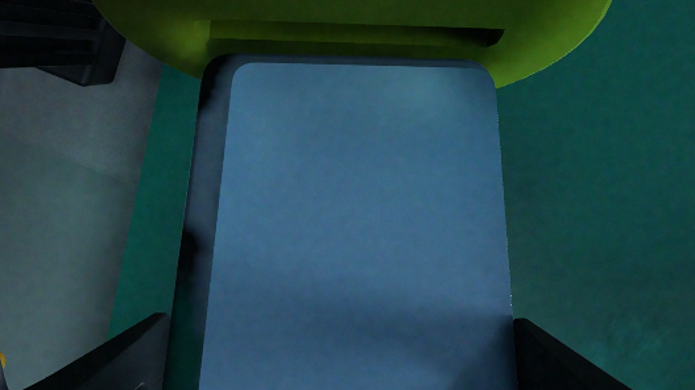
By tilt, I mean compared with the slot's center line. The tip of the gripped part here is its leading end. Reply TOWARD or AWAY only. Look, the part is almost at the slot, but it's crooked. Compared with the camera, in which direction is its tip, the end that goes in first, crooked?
AWAY
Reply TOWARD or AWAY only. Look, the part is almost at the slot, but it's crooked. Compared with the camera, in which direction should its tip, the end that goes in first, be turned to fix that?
TOWARD
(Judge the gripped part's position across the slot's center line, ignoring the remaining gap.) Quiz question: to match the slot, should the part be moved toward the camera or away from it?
Toward it
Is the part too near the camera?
No
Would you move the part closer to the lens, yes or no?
Yes
